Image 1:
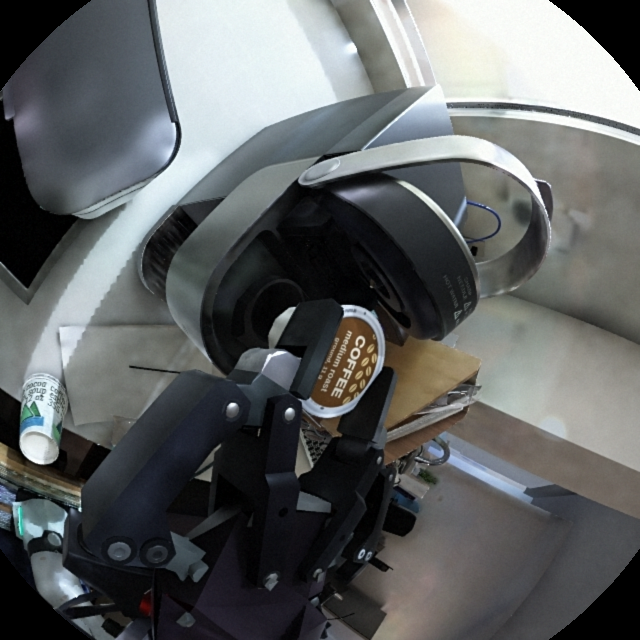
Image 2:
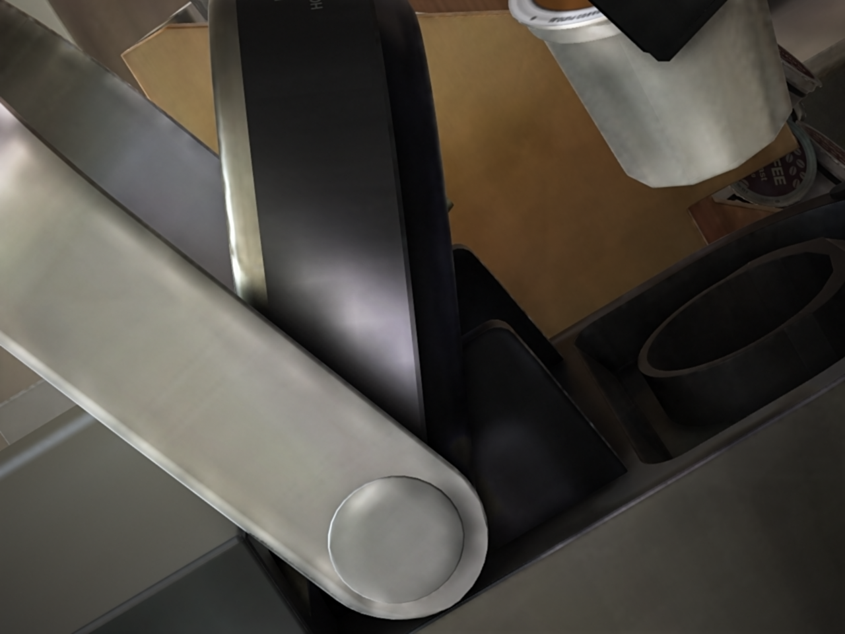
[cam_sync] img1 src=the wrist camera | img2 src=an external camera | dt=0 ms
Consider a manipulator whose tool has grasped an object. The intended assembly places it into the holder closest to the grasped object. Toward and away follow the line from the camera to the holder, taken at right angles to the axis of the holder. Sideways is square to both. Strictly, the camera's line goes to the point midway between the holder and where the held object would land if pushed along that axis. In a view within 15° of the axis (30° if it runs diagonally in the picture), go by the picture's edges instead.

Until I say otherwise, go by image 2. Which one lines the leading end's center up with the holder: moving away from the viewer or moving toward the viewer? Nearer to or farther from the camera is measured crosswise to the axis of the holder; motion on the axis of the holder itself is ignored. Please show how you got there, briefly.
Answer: Image 2: leading end at [708, 134], holder at [739, 311]
Image 1: leading end at [297, 338], holder at [278, 313]
Let g be the gap along the axis, d the offset away from image 2's camera, and s the offset to the right in image 2
s ≈ 12.5 mm
In image 2 it looks 34.9 mm out along the axis: 0.94 g + 0.33 d - 0.01 s = 34.9
In image 1 it looks 15.6 mm out along the axis: 0.66 g + 0.71 d - 0.26 s = 15.6
Solving: g = 41.5 mm, d = -12.0 mm
=> Away

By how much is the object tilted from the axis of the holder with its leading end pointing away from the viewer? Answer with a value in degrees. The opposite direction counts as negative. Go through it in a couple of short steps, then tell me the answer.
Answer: If it were straight, the object would be seen about 76° from end-on
It's seen about 62° from end-on
Its rear end leans 76 - 62 = 14° toward the viewer, so its leading end points away from the viewer
=> 14
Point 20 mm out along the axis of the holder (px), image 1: [296, 322]
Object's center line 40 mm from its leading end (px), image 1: [338, 360]
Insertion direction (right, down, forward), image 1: [-0.70, -0.31, 0.65]
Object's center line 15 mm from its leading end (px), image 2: [682, 75]
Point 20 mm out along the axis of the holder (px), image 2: [696, 235]
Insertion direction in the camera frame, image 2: [0.51, 0.82, 0.25]
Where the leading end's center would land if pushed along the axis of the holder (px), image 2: [799, 298]
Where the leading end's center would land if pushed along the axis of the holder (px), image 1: [258, 316]
